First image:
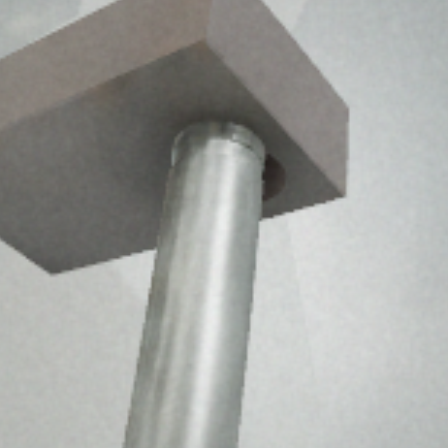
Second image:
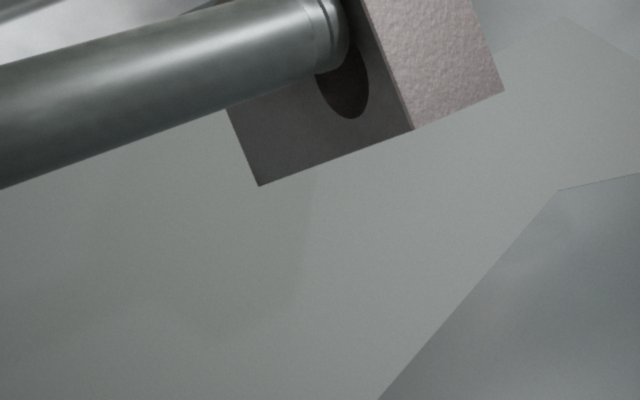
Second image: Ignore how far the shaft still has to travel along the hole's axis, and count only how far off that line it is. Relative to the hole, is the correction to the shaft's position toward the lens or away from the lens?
Away from the lens
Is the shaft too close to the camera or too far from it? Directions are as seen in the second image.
Too close
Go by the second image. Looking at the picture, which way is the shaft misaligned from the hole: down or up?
Up
